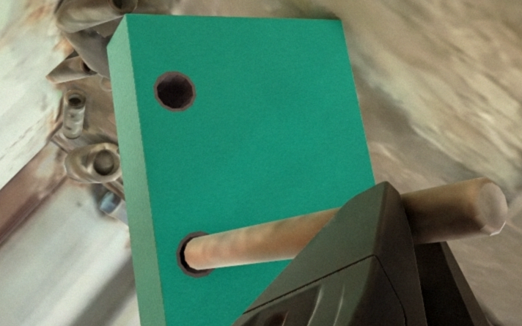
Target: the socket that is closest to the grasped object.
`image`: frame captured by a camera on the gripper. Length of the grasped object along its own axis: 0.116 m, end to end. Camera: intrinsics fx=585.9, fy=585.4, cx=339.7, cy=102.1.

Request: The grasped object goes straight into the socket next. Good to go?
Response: No. Tilt the grasped object's tail end 7° nearer to the camera, pivoting on its leading end. Shift the grasped object 0.80 cm further from the camera. Then slide it straight in.
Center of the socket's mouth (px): (198, 254)
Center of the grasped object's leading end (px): (197, 253)
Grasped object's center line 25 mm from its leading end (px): (235, 247)
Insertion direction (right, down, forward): [-0.52, 0.27, 0.81]
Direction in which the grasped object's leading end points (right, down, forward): [-0.61, 0.26, 0.74]
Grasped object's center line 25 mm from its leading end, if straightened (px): (226, 247)
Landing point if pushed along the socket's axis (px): (176, 257)
